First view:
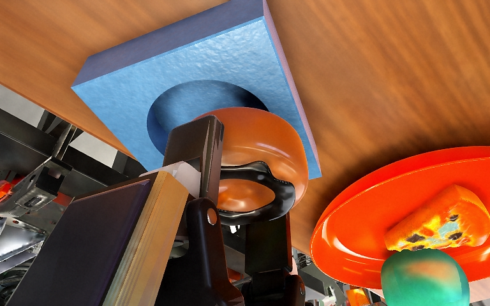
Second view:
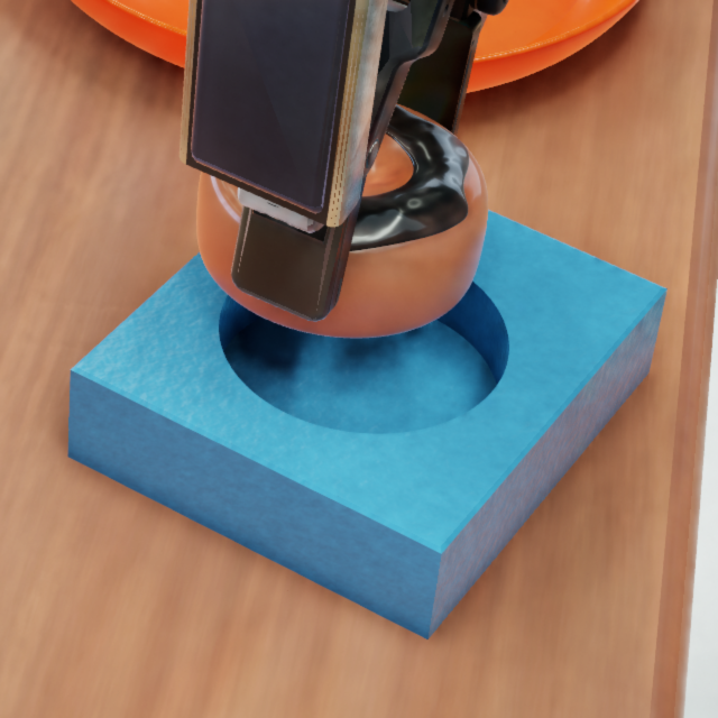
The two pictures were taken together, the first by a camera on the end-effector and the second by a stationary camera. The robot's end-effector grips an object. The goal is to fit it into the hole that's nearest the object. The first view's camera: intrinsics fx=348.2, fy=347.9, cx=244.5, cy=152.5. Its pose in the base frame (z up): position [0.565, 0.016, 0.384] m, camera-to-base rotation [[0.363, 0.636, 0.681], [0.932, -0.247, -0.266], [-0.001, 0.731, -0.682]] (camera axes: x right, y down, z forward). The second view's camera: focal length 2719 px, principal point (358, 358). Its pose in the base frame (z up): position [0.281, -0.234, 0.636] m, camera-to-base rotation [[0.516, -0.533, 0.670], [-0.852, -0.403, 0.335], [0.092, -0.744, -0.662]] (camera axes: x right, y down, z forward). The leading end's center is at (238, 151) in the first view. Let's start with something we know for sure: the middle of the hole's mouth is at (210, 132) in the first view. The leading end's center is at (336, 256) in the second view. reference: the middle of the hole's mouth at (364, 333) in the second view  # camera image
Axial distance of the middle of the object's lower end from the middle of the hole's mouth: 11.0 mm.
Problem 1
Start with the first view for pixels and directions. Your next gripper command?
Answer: Swing the object's tail end 3 deg to the near side, pivoting on its leading end. Move the object 13.5 mm left. Then push it straight in.
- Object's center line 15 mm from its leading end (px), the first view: (238, 177)
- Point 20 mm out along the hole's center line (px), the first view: (207, 163)
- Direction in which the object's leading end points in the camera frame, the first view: [-0.02, -0.77, 0.64]
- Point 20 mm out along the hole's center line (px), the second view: (373, 260)
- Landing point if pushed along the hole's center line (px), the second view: (331, 295)
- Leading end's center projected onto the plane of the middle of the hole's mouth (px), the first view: (238, 134)
